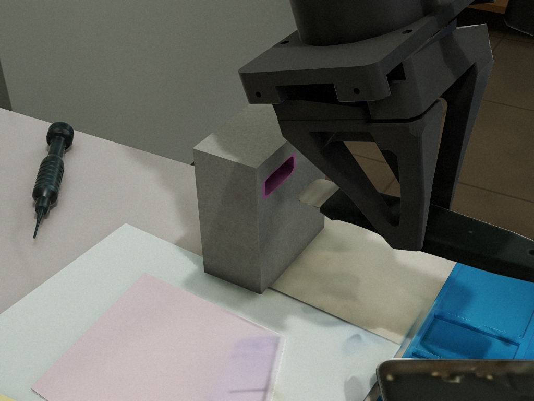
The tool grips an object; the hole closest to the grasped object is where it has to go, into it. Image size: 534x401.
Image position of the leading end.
(305, 188)

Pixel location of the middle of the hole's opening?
(279, 175)

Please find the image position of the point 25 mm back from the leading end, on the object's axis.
(349, 202)

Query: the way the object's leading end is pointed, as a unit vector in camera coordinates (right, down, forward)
[-0.80, -0.28, 0.53]

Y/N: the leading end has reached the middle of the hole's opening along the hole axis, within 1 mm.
No

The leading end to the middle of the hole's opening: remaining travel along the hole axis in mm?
15.3 mm

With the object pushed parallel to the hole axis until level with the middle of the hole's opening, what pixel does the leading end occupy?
(279, 179)

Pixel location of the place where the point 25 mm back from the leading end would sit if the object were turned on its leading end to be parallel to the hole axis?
(351, 202)

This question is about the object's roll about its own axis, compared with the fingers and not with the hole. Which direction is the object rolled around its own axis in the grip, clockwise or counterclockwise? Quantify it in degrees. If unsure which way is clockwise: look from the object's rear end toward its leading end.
1° counterclockwise

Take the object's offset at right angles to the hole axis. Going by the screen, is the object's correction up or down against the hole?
The correction is up on the screen.

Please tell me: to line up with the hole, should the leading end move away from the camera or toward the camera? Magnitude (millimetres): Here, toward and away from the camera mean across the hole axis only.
0.8 mm toward

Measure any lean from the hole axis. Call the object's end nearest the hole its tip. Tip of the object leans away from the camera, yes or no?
Yes

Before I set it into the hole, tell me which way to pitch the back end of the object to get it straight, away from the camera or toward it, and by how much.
Away from the camera by 6°
